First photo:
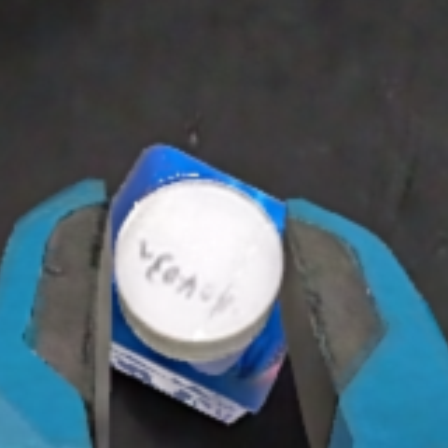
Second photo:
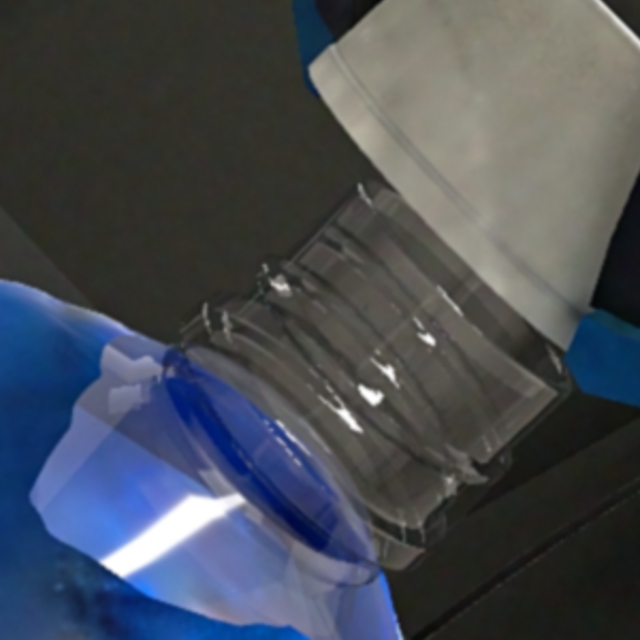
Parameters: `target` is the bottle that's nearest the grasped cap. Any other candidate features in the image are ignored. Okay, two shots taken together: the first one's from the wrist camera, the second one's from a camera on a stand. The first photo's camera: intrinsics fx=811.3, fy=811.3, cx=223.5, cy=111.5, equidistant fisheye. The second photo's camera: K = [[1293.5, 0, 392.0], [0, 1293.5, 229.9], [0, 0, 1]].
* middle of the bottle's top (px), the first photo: (190, 229)
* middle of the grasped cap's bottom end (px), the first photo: (197, 282)
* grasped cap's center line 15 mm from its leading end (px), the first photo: (197, 268)
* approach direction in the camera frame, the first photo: [-0.04, 0.40, 0.91]
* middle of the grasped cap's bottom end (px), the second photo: (452, 212)
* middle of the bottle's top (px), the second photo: (468, 278)
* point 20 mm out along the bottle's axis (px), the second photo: (599, 152)
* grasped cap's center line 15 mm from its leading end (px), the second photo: (562, 107)
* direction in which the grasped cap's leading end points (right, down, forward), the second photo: [-0.71, 0.69, 0.15]
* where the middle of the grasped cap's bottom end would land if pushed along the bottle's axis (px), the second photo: (412, 252)
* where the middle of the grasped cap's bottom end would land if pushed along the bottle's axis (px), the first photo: (197, 287)
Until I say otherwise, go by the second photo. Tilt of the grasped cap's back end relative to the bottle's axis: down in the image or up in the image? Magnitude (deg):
0°
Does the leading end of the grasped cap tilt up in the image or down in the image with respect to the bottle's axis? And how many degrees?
0°
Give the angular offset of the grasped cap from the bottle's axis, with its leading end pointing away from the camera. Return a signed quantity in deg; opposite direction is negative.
-1
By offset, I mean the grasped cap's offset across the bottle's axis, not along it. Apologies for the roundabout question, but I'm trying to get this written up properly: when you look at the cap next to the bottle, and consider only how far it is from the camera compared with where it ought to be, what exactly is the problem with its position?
It's too close to the camera
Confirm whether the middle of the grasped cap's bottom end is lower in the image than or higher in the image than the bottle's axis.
higher
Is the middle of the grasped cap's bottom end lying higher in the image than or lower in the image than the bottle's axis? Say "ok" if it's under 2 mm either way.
higher
